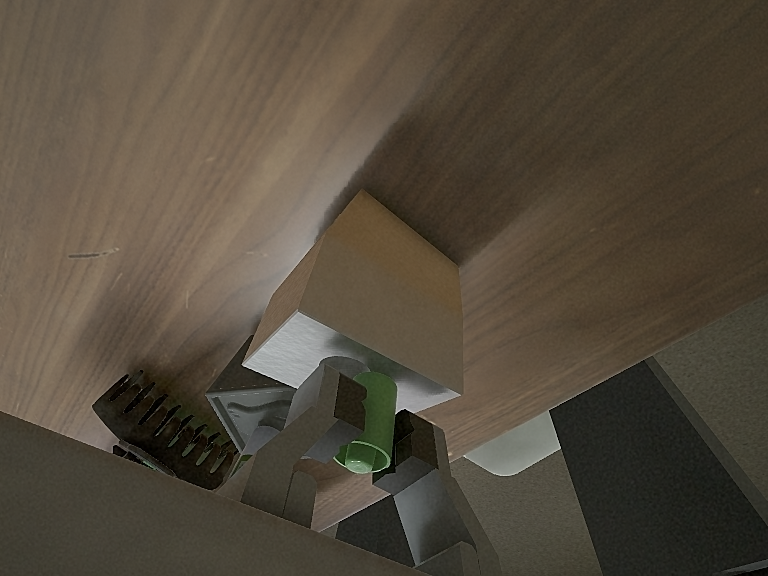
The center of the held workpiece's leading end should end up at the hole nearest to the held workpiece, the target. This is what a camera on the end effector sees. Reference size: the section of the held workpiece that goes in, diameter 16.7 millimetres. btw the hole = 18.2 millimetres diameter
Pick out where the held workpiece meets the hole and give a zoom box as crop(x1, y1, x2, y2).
crop(270, 330, 480, 540)
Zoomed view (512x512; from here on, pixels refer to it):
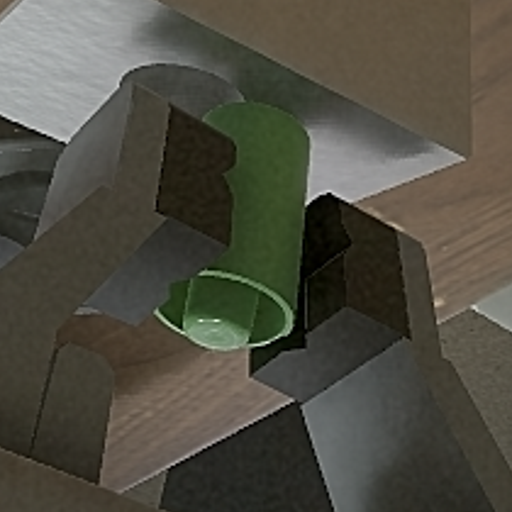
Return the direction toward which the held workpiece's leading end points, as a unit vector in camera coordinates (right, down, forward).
[0.14, -0.61, 0.78]
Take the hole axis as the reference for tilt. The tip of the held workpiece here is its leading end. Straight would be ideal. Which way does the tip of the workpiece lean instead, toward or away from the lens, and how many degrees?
Away from the lens, 10°
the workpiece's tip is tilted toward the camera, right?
no
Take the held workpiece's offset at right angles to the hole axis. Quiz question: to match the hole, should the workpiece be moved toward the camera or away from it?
Away from it
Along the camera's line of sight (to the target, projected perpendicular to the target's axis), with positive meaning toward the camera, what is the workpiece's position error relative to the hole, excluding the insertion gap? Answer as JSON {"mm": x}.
{"mm": 3}
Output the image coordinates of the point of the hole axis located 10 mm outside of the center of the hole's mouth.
(167, 164)
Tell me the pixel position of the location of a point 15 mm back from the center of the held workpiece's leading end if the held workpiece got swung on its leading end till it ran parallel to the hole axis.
(236, 248)
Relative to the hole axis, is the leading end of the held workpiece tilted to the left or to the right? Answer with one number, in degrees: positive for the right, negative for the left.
2
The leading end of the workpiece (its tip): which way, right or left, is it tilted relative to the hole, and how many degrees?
Right, 2°
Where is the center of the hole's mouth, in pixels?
(182, 97)
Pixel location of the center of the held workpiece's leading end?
(254, 137)
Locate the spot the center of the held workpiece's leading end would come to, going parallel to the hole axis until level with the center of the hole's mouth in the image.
(260, 103)
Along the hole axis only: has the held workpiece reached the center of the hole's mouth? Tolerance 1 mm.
No
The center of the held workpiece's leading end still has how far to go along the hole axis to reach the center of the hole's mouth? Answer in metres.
0.005 m
